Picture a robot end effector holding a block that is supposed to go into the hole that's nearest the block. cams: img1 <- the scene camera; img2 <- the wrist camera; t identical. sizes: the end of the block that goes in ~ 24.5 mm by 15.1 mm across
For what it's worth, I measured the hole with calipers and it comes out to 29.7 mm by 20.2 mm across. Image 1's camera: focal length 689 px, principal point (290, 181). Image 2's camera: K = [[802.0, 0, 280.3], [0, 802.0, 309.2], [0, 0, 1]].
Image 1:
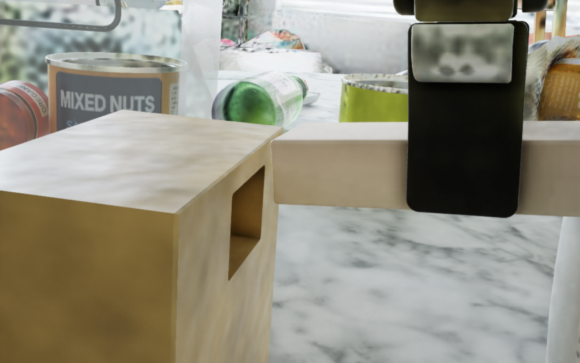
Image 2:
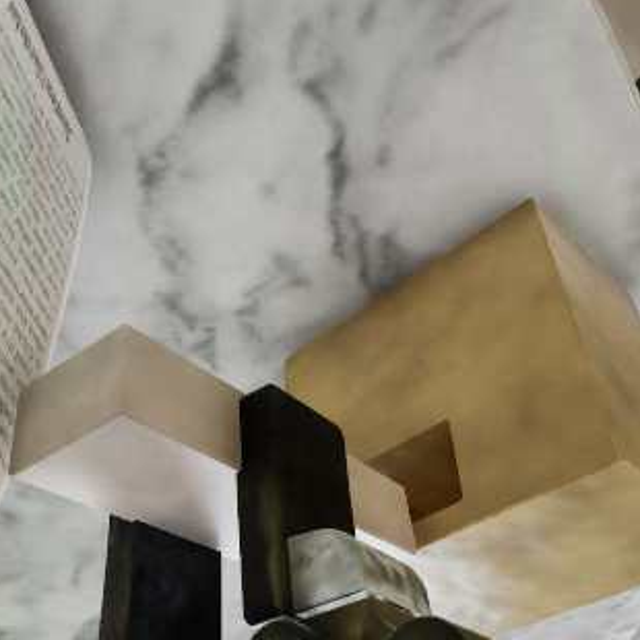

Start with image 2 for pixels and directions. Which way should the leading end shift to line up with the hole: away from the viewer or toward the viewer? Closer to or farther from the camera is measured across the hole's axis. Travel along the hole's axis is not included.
Away
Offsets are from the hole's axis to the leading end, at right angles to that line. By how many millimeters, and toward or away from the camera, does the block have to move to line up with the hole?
5.0 mm away from the camera.
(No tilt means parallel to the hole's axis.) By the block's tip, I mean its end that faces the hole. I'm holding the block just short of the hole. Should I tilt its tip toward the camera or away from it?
Toward the camera.
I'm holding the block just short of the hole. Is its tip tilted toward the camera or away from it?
Away from the camera.
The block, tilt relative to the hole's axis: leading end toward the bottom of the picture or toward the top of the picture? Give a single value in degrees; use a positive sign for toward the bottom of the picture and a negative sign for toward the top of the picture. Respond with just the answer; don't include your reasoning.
-1
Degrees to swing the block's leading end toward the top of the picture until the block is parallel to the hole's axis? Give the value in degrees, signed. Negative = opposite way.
-1
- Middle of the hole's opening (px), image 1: (247, 218)
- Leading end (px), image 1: (288, 161)
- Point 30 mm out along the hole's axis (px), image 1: (374, 235)
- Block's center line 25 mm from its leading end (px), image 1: (392, 162)
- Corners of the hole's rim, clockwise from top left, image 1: (232, 194), (265, 163), (260, 238), (227, 282)
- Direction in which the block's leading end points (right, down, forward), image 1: [-0.95, -0.03, 0.32]
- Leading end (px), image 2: (361, 539)
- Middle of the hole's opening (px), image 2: (400, 484)
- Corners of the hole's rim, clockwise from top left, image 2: (347, 471), (448, 418), (463, 500), (353, 550)
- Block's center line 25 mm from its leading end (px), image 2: (286, 504)
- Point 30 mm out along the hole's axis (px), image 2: (305, 428)
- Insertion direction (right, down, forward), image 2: [0.71, 0.49, 0.50]
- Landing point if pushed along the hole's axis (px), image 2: (385, 552)
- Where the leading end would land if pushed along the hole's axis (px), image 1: (257, 157)
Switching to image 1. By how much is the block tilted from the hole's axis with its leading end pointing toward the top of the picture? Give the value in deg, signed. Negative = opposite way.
-5
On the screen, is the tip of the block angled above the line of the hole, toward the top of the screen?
No
